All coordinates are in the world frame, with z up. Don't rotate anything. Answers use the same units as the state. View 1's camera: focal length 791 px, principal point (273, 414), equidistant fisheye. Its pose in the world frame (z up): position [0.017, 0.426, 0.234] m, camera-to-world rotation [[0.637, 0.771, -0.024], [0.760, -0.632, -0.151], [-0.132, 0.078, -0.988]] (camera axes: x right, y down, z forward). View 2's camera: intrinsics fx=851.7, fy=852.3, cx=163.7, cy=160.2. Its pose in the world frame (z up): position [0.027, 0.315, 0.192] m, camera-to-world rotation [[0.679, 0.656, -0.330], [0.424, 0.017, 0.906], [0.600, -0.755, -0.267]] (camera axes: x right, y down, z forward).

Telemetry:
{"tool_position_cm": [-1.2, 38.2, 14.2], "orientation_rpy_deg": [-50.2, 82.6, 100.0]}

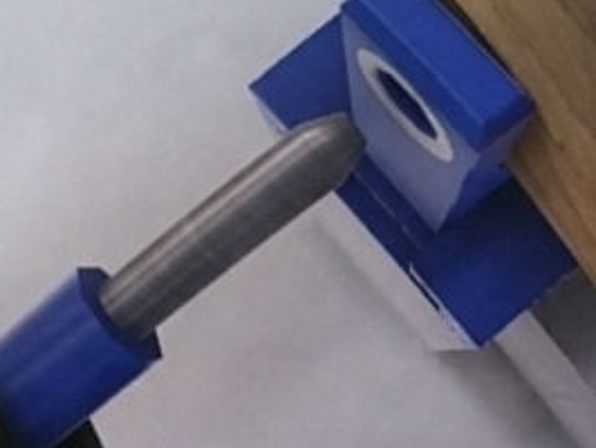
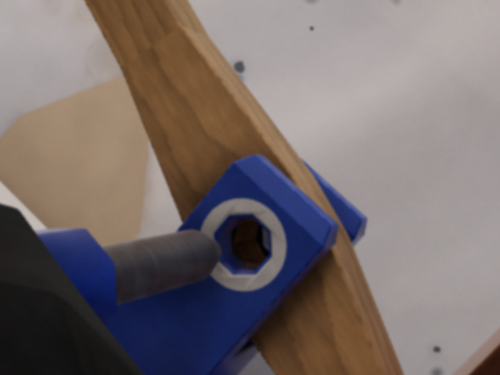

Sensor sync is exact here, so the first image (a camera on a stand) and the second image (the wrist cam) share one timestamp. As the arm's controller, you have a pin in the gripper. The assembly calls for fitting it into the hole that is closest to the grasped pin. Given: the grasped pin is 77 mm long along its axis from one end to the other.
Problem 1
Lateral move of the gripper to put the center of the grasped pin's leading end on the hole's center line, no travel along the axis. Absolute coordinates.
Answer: [-1.0, 38.2, 14.5]

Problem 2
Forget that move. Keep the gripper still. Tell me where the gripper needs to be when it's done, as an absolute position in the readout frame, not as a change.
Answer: [-1.2, 38.2, 14.2]

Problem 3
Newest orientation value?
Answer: [-50.2, 82.6, 100.0]
